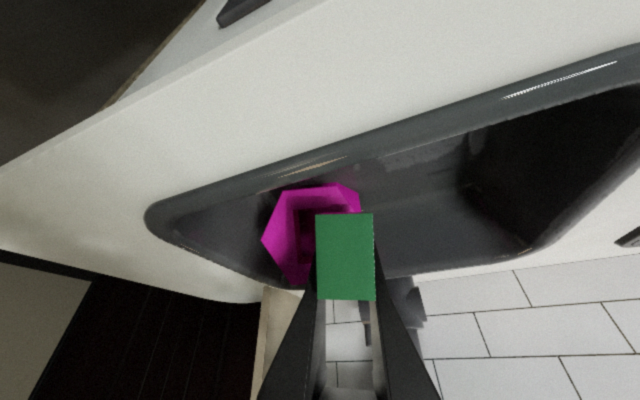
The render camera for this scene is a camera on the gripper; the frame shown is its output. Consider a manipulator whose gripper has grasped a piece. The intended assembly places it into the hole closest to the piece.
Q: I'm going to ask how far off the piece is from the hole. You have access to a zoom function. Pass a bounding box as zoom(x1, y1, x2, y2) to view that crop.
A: zoom(210, 130, 410, 330)
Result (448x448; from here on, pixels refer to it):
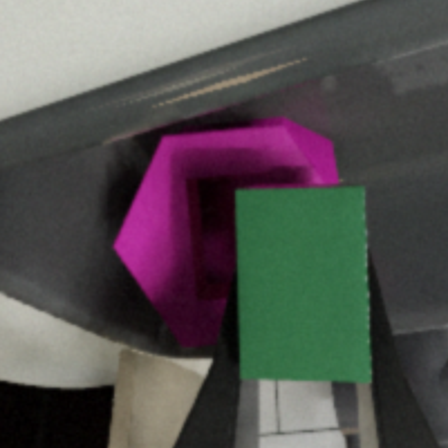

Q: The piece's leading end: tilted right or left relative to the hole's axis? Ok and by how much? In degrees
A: right, 3.1°

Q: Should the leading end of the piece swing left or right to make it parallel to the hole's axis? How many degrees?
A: left, 3.1°

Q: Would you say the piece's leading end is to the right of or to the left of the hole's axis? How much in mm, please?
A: right, 21.9 mm

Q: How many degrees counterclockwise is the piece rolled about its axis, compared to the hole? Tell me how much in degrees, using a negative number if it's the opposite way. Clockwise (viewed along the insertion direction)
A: -3.8

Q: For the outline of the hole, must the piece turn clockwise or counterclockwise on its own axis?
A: counterclockwise

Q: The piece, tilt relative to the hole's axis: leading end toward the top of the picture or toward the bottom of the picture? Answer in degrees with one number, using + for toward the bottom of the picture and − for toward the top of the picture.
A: 1.3

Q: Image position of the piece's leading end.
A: (304, 254)

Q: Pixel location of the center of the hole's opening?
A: (232, 236)

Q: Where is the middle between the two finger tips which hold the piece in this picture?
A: (308, 253)

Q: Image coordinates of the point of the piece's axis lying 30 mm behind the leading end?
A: (302, 277)

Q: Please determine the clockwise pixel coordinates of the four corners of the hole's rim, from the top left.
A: (185, 179), (268, 171), (280, 294), (196, 300)

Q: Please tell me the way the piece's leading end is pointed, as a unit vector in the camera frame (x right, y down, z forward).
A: [0.13, 0.03, 0.99]

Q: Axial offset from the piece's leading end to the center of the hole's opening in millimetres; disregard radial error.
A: Hard to tell from nearly end-on: roughly 17 to 34 mm. A look from the side would settle it.

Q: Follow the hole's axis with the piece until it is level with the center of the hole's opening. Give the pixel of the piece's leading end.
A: (301, 241)
